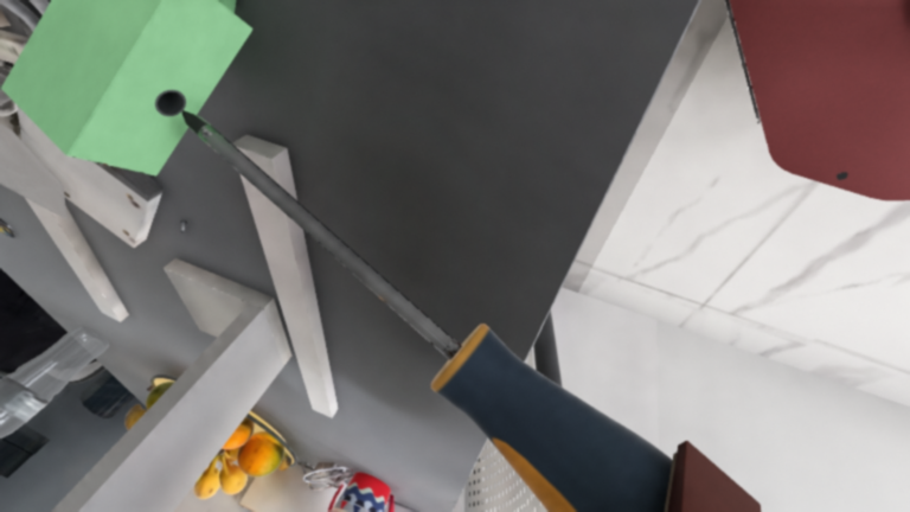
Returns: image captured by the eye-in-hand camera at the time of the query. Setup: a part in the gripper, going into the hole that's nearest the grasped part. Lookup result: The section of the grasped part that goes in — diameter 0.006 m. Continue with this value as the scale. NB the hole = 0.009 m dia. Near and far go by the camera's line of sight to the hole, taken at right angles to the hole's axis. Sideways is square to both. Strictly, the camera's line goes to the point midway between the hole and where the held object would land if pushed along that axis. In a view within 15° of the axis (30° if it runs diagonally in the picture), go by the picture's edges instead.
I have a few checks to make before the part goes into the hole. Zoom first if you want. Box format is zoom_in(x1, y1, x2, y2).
zoom_in(120, 50, 240, 170)
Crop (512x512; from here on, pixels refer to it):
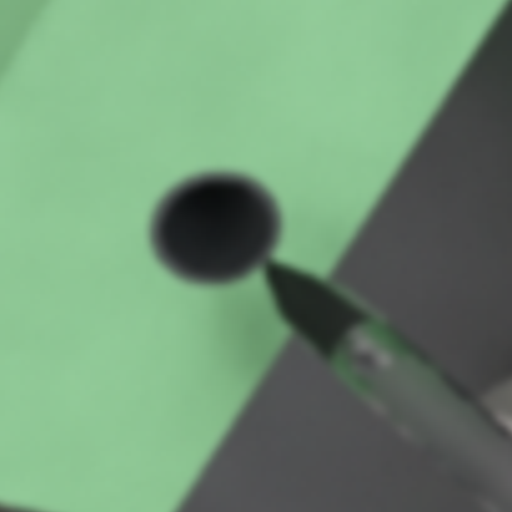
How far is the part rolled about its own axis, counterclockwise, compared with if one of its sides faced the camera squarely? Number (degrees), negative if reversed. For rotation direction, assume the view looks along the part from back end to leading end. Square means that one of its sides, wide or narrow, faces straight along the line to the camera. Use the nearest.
18
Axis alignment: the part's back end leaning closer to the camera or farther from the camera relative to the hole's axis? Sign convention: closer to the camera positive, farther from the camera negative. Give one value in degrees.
-4
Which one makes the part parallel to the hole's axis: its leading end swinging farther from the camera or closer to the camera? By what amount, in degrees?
4° farther
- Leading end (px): [271, 265]
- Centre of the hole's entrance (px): [217, 229]
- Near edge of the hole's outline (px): [179, 194]
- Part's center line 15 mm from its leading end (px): [392, 373]
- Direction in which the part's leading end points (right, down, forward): [-0.76, -0.64, 0.11]
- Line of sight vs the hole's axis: 41°
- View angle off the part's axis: 47°
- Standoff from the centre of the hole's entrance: 6.3 mm
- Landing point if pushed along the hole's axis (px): [225, 223]
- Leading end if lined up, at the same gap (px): [263, 271]
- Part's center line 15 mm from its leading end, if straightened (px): [383, 367]
